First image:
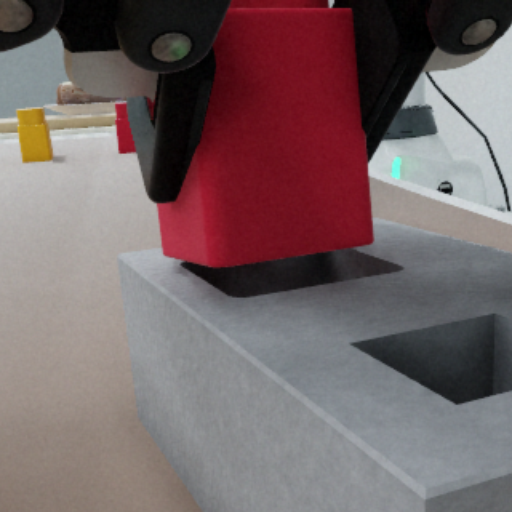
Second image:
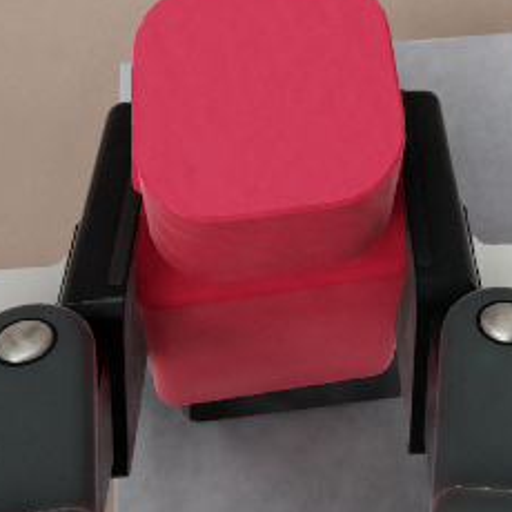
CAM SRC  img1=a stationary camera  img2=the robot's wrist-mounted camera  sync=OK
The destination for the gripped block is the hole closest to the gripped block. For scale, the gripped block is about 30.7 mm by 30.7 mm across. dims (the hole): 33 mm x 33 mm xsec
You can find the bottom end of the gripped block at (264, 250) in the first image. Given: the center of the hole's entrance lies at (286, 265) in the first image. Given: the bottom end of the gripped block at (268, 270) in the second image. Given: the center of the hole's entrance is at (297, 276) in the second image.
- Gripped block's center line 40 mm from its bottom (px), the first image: (240, 16)
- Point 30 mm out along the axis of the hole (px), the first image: (276, 95)
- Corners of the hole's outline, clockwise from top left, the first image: (175, 262), (326, 240), (411, 269), (234, 299)
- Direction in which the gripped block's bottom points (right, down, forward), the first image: [0.09, 0.97, 0.23]
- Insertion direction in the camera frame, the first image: [0.06, 0.94, 0.32]
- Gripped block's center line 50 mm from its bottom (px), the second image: (268, 108)
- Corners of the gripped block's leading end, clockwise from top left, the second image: (150, 175), (365, 149), (396, 373), (155, 410)
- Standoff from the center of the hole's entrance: 3.4 mm
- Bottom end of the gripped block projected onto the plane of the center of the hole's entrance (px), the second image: (268, 275)
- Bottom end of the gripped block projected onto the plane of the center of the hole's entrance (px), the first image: (265, 268)

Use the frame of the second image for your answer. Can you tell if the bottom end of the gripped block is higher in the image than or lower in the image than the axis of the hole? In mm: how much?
0.0 mm

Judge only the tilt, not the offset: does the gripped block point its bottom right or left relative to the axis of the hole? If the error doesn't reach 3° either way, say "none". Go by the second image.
none

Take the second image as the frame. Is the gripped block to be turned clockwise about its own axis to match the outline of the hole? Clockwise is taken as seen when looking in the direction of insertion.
Yes

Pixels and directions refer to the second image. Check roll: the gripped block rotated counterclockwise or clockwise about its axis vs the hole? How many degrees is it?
Counterclockwise, 1.8°

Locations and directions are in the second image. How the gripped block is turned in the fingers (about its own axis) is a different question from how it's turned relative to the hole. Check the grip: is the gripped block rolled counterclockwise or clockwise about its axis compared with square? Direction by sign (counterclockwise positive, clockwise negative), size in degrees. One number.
5.9

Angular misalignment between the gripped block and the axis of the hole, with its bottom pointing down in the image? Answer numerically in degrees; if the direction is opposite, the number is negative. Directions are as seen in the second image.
5.8

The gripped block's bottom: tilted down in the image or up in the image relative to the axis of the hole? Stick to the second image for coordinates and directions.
Down
